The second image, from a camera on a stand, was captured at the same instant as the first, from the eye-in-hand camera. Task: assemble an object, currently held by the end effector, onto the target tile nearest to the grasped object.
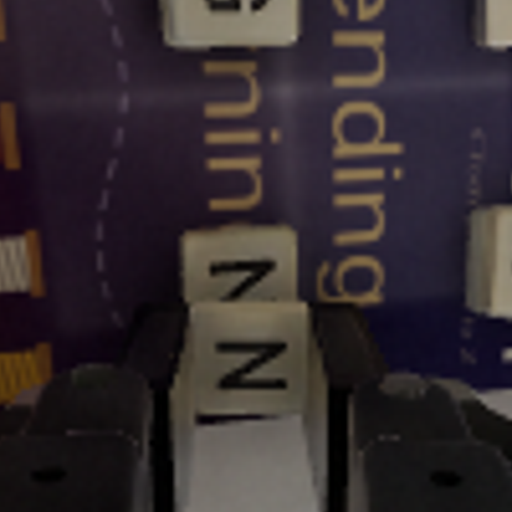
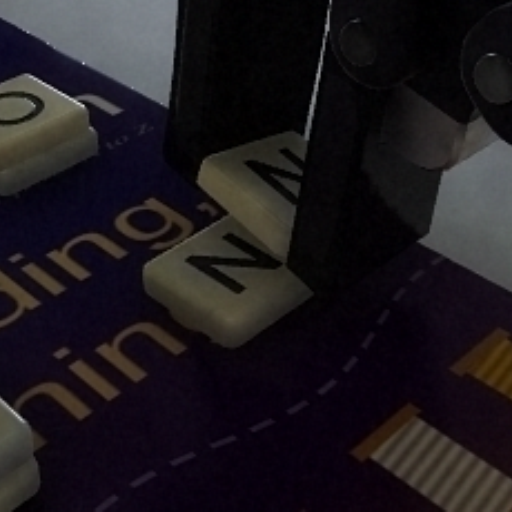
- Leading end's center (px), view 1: (251, 353)
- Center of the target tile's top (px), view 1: (243, 288)
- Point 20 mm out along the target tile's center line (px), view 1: (272, 320)
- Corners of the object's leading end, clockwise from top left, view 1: (190, 300), (311, 300), (307, 401), (194, 403)
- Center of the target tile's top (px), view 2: (234, 261)
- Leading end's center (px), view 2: (283, 200)
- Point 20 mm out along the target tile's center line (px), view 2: (227, 139)
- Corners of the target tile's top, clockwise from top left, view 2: (136, 264), (237, 205), (331, 258), (230, 327)
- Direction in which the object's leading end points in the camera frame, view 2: [-0.27, 0.88, 0.40]
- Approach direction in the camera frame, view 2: [0.01, 0.92, 0.40]
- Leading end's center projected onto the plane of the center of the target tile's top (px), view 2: (284, 231)
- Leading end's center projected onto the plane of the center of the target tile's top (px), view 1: (244, 343)
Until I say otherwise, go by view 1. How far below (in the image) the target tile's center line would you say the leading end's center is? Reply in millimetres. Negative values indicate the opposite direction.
9.8
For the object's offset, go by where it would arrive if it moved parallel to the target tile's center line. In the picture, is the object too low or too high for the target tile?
It's too low in the picture.
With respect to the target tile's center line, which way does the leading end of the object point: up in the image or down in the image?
Up
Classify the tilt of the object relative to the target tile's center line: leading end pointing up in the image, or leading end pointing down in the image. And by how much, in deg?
11° up
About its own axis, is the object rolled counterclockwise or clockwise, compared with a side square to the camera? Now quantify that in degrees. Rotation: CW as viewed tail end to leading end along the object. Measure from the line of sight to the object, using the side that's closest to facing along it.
1° clockwise
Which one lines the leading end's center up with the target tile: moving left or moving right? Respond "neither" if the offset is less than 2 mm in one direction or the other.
neither
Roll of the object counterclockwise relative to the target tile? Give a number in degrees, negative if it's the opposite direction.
-1
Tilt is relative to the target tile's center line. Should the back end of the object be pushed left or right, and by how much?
Right, 12°
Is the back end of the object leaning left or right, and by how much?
Left, 12°
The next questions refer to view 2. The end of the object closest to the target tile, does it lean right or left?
It leans left.
